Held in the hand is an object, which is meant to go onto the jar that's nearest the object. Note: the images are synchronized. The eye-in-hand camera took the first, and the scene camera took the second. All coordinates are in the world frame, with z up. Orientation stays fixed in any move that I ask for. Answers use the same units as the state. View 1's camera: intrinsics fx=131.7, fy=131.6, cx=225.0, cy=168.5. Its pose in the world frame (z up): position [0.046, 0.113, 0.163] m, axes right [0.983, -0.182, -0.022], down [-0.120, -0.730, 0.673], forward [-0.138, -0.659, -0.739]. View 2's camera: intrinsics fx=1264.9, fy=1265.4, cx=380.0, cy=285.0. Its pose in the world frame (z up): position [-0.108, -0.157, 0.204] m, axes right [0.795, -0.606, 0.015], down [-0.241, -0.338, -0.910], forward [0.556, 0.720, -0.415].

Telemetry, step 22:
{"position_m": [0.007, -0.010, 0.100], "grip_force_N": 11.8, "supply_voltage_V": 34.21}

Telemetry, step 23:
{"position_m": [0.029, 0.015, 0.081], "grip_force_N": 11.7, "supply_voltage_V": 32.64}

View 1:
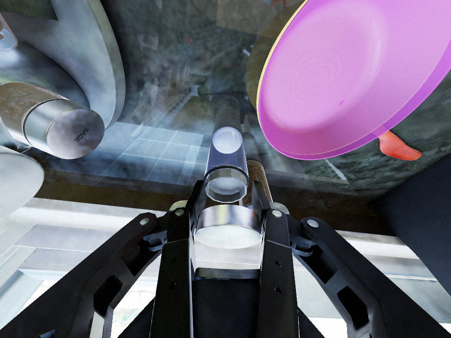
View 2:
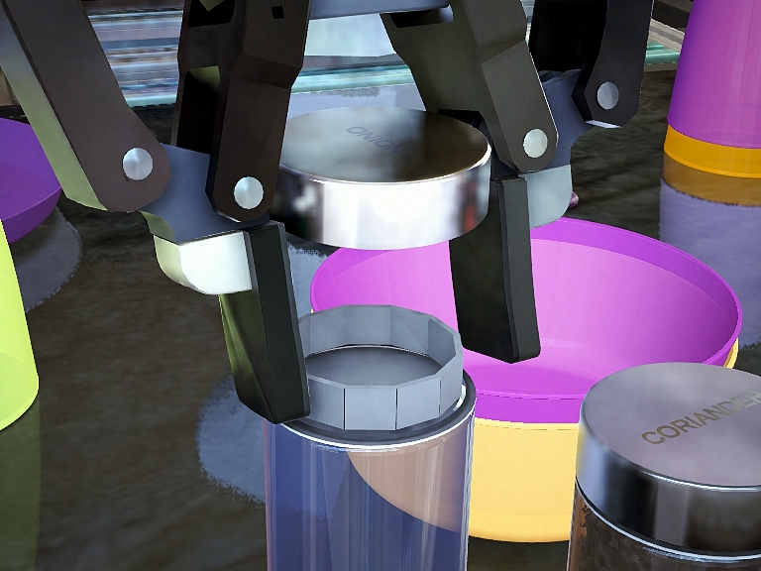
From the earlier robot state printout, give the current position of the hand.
[0.029, 0.015, 0.081]
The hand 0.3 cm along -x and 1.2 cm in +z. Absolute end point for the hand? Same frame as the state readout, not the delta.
[0.026, 0.015, 0.093]
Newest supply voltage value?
32.64 V
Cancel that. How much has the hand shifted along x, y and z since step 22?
[0.022, 0.025, -0.019]
